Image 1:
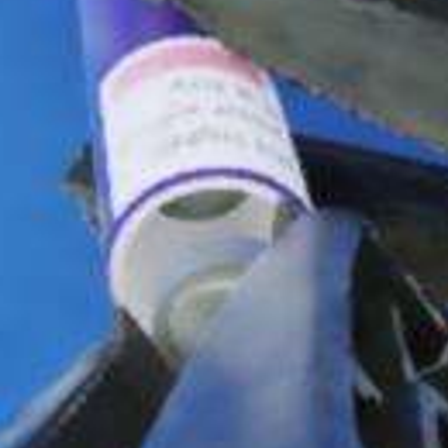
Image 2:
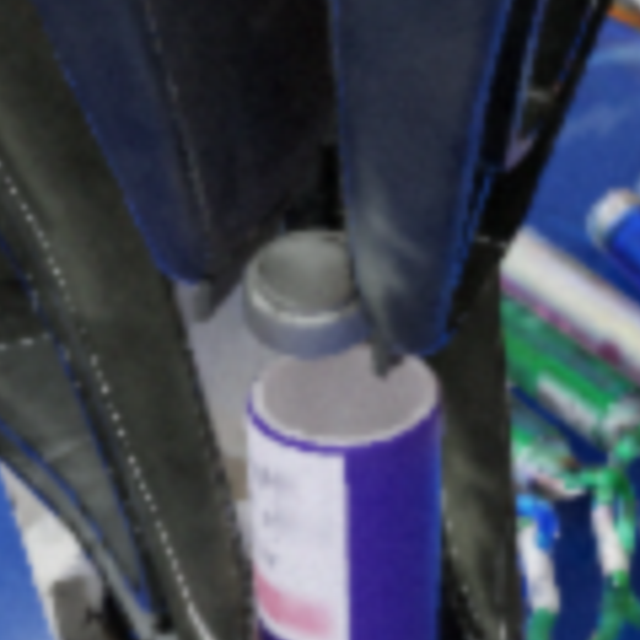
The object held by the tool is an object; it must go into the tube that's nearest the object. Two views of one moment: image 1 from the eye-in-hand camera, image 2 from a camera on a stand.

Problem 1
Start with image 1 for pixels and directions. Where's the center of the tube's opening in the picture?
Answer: (213, 266)

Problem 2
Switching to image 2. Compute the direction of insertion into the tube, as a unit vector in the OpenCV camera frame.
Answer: [0.11, 0.72, 0.69]

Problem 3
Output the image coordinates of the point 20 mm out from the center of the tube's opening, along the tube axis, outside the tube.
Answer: (332, 105)

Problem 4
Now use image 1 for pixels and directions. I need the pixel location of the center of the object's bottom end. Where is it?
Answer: (236, 304)

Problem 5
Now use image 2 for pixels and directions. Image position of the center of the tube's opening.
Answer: (343, 393)

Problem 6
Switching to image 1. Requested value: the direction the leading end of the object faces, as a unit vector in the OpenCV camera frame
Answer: [0.11, -0.46, 0.88]

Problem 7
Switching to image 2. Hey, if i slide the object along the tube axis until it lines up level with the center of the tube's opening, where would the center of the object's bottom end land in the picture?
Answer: (316, 397)

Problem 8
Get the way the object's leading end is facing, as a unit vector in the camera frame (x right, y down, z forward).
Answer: [0.09, 0.54, 0.84]

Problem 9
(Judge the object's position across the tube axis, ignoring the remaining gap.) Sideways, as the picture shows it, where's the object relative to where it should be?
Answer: Too far left

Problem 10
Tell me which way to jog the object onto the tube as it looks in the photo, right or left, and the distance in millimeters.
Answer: Right, 2 millimeters

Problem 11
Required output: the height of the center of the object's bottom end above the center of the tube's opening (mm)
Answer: 6 mm

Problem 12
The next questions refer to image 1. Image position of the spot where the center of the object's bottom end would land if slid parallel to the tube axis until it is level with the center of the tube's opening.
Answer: (222, 240)

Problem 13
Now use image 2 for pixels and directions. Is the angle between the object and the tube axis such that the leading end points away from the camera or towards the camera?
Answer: Away

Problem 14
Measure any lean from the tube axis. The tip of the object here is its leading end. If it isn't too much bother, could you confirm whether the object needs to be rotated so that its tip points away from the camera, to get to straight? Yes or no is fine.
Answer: No

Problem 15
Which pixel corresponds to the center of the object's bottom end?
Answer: (312, 311)

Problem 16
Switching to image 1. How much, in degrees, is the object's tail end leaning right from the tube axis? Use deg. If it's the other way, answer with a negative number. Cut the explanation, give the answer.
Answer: -11.3
